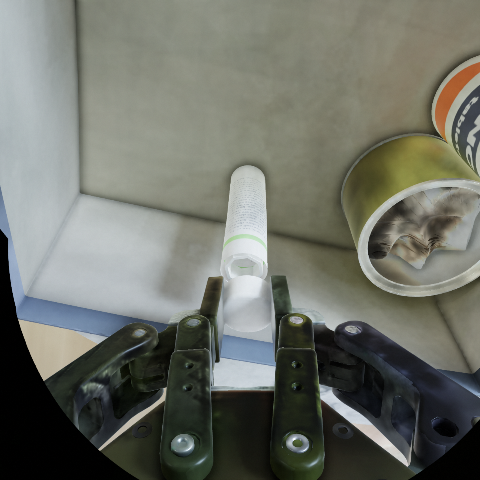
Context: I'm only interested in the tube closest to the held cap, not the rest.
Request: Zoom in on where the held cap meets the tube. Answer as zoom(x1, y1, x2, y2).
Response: zoom(190, 230, 290, 330)
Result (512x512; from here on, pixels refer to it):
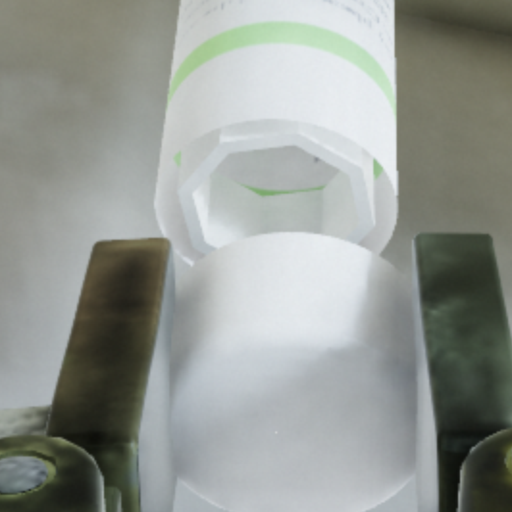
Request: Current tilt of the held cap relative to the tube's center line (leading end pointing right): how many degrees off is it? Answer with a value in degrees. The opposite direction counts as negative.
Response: 1
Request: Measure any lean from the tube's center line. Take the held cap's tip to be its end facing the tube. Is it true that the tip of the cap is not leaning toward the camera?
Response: Yes
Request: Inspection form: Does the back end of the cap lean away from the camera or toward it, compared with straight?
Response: The back end leans 5° toward the camera.
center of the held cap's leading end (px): [295, 332]
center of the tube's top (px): [276, 209]
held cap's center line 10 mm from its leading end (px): [292, 404]
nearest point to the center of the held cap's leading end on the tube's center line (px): [272, 318]
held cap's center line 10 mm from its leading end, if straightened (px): [294, 411]
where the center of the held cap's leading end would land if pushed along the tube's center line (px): [298, 223]
